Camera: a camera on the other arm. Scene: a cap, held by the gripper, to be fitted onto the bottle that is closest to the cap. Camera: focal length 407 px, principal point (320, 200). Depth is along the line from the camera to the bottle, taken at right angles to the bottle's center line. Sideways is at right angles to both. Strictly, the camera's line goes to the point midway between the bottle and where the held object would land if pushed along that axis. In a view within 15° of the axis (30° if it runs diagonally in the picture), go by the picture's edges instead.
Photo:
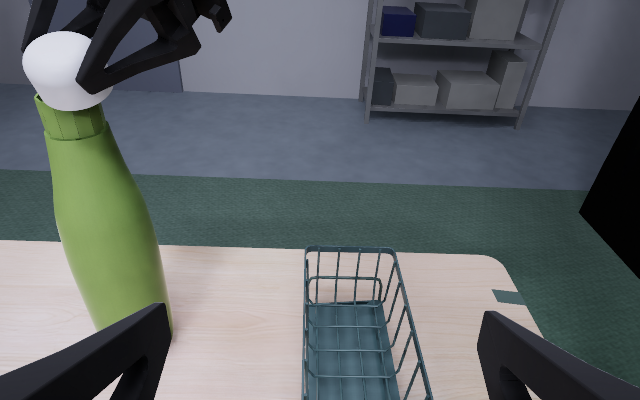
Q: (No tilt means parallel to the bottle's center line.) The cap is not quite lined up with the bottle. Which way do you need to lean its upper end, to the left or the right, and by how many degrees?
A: To the right, 10.0°
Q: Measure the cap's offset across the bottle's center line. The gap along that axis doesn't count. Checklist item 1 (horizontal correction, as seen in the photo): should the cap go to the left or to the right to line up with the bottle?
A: Left
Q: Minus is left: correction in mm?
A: -7.5 mm
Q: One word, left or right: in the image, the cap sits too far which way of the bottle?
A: right
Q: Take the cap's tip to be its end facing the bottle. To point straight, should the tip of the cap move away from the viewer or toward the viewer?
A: toward
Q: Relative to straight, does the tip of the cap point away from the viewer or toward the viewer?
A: away
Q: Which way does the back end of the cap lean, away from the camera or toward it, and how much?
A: Toward the camera, 20.5 degrees.
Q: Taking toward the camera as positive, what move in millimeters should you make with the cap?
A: -15.3 mm
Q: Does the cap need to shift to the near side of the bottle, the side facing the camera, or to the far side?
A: far
